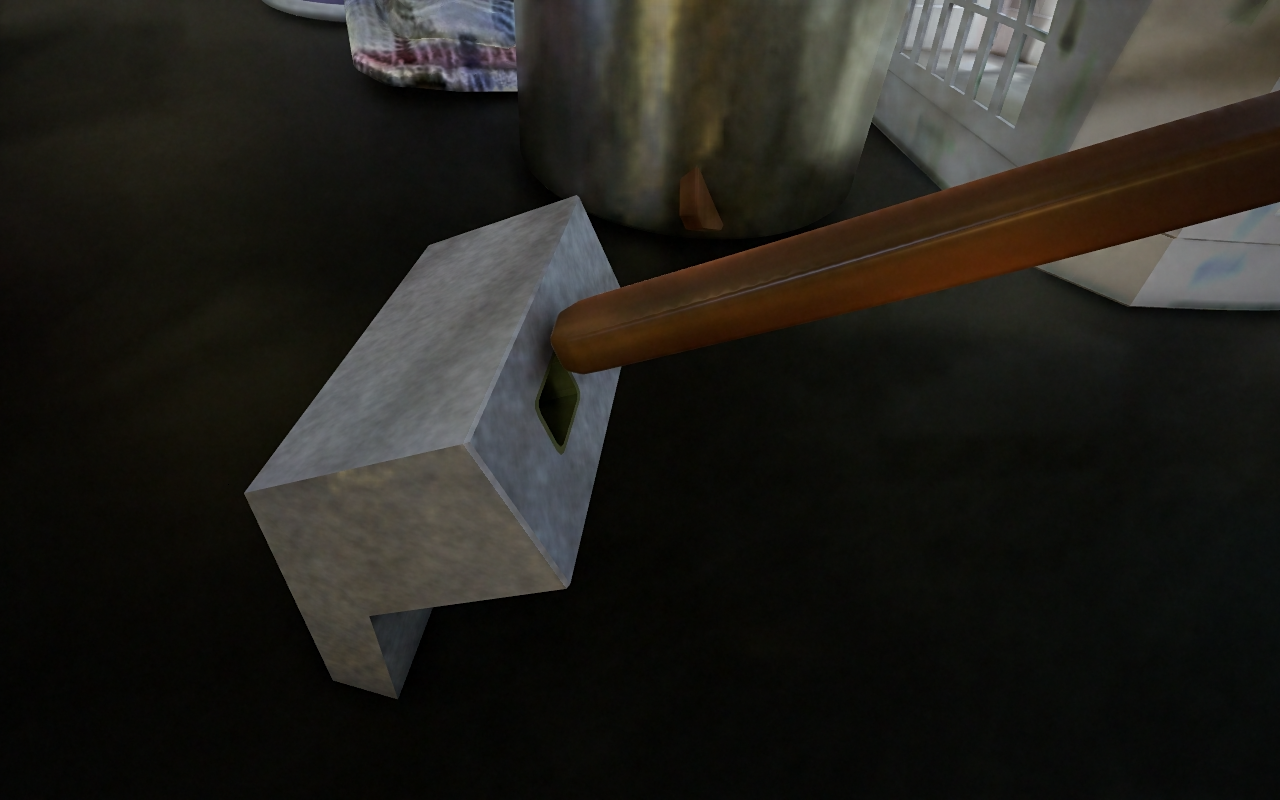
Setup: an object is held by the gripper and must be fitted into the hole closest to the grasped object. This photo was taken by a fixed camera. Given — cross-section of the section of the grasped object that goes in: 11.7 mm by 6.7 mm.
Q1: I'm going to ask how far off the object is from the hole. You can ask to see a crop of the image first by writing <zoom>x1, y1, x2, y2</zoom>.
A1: <zoom>360, 160, 740, 540</zoom>
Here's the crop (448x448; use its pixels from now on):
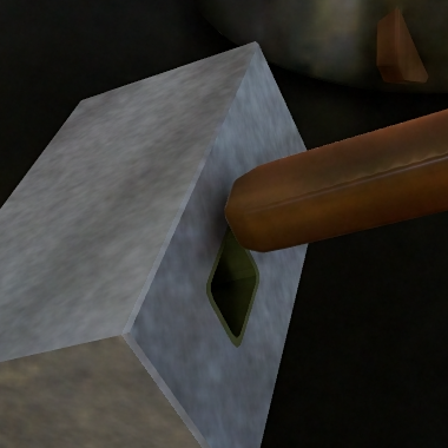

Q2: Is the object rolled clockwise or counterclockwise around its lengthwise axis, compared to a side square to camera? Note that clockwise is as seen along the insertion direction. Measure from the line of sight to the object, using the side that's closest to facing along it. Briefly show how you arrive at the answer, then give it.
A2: Across its leading end, its midline runs from [224, 194] to [246, 233]
Square to the camera, that would run from [229, 190] to [242, 239]
So it's rolled about 32° counterclockwise
Answer: counterclockwise

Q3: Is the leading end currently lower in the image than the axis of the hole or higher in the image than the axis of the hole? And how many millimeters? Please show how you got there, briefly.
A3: Leading end at [235, 214], hole at [234, 282]
Gap along the axis ≈ 1.1 mm
Pushed straight in, it lands at [227, 216]
Its miss has a component of 65.3 px up in the image
Scale that way ≈ 8.2 px/mm
Offset = 65.3 / 8.2 = 8.0 mm
Answer: higher, 8.0 mm

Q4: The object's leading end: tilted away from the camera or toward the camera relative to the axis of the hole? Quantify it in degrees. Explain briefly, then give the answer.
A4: If it were straight, the object would be seen about 66° from end-on
It's seen about 67° from end-on
Its rear end leans 67 - 66 = 1° away from the camera, so its leading end points toward the camera
Answer: toward, 1 degree

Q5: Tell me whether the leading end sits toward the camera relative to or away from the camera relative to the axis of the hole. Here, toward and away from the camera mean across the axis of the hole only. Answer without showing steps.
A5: away

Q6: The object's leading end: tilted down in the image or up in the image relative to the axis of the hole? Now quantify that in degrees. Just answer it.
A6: up, 1 degree

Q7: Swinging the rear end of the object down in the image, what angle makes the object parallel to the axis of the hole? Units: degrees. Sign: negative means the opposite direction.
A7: -1

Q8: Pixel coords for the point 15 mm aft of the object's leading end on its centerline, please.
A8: [349, 185]

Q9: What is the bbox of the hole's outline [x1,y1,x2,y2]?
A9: [210, 230, 256, 337]

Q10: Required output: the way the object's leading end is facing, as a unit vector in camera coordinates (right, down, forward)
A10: [-0.93, 0.20, 0.31]

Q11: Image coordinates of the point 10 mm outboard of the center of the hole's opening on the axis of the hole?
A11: [310, 264]

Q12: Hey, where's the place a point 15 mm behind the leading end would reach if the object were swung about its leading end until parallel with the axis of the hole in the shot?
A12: [349, 184]

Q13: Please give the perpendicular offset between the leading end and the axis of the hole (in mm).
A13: 8.4 mm

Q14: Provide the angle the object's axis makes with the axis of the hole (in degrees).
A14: 1 degree
